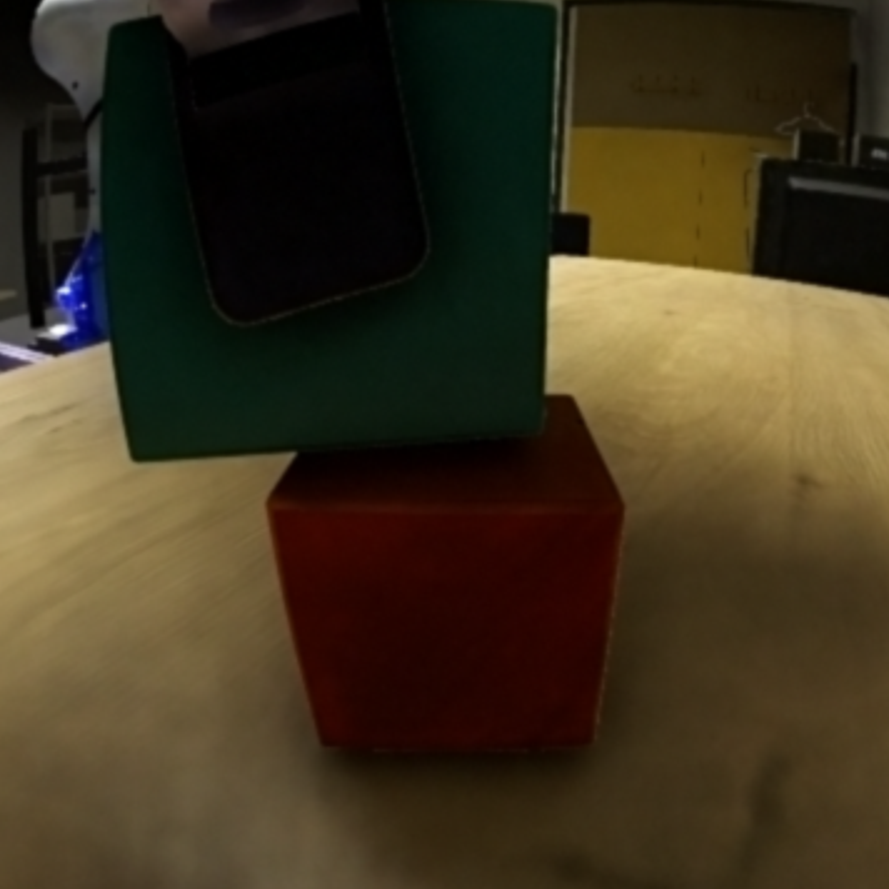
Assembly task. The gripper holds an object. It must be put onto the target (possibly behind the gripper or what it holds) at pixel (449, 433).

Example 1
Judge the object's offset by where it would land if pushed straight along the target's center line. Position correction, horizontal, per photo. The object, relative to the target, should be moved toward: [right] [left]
Right
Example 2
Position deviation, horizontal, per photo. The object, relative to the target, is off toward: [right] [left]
Left
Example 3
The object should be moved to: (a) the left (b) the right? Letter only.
b
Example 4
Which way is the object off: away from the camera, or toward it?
away
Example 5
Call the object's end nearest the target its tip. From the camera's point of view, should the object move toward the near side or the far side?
Toward the near side.
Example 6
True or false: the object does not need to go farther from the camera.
True
